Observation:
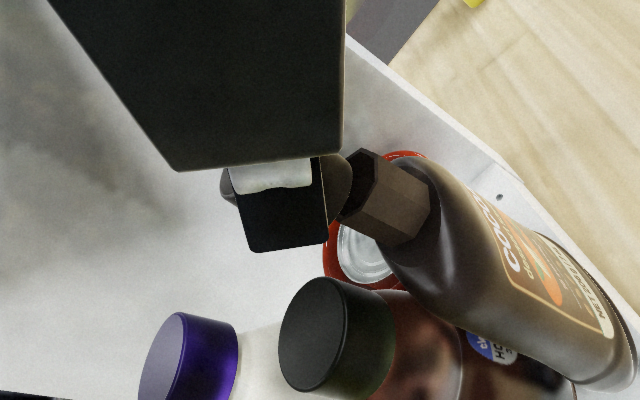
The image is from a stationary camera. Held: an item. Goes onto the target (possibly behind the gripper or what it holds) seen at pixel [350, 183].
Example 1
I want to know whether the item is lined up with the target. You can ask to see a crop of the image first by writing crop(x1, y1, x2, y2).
crop(240, 110, 460, 330)
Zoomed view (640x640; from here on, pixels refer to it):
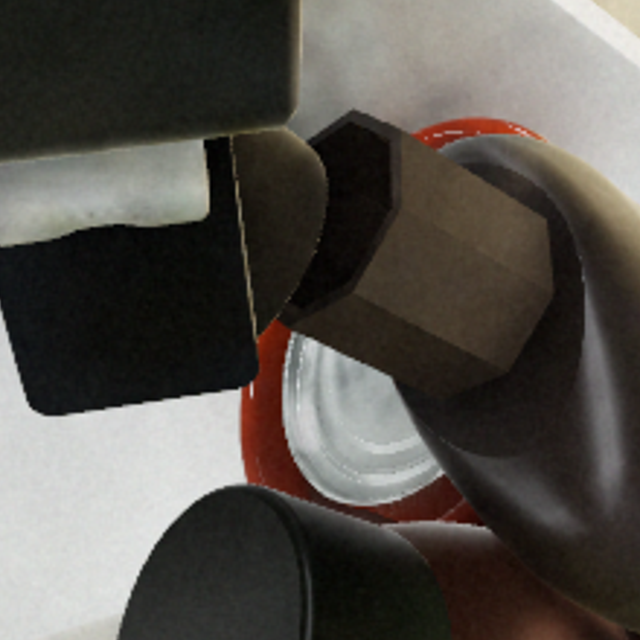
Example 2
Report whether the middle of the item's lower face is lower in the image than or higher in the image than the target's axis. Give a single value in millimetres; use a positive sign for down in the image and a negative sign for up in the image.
9.0
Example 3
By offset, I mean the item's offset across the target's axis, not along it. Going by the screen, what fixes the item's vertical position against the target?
Bring it higher
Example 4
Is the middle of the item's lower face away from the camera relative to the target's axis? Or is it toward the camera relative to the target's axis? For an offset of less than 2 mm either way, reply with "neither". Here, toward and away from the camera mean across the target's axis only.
Away
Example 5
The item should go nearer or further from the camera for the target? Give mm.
Nearer, 3.3 mm.
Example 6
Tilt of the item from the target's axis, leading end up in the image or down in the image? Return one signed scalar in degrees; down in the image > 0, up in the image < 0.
7
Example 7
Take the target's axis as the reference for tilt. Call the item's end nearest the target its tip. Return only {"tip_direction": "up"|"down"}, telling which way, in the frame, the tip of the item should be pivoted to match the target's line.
{"tip_direction": "up"}
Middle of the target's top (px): [320, 214]
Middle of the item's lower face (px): [223, 260]
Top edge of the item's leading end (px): [302, 141]
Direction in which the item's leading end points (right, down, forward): [0.72, 0.49, 0.50]
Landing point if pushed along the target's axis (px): [267, 282]
